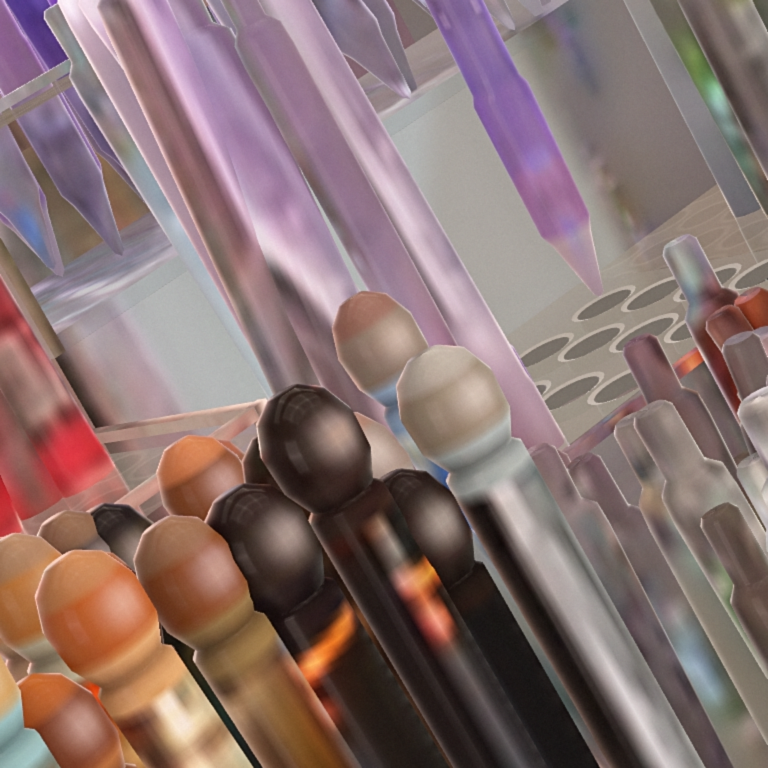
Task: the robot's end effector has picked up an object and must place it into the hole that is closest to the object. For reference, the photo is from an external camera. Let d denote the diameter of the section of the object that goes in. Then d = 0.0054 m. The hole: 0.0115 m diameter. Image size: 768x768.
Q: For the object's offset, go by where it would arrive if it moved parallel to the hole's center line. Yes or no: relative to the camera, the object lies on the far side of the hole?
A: Yes
